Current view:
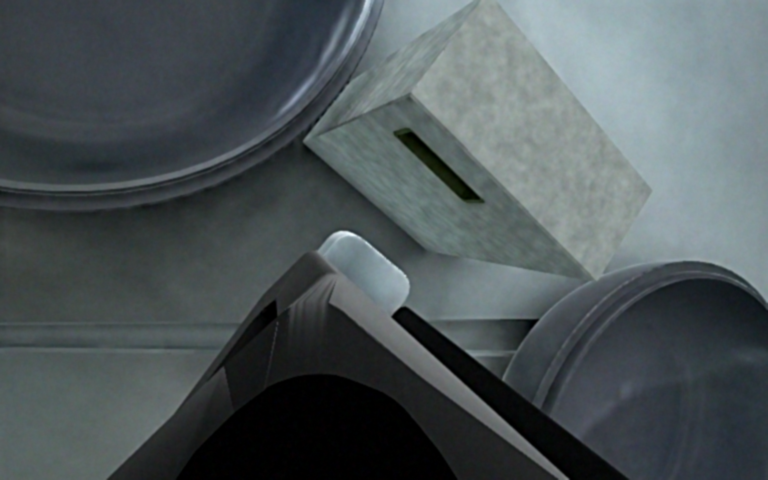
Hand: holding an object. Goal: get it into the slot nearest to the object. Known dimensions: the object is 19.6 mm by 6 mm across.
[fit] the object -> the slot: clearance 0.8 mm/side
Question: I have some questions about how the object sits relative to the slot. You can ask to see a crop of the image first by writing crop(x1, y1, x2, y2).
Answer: crop(290, 80, 500, 290)
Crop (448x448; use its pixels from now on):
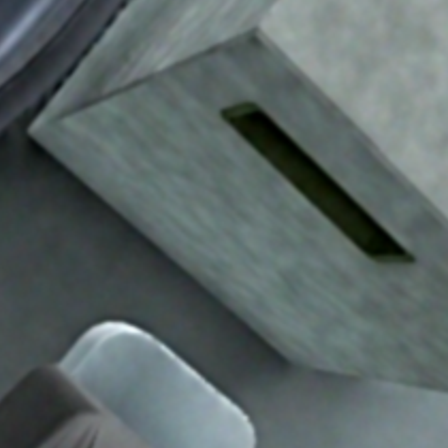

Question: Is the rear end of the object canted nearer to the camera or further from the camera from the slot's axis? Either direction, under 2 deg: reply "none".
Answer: Further

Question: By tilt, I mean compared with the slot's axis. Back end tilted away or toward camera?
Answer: away
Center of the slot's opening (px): (317, 187)
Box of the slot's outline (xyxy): [225, 109, 409, 255]
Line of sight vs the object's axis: 85 deg
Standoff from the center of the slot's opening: 22 mm
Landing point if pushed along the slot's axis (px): (321, 188)
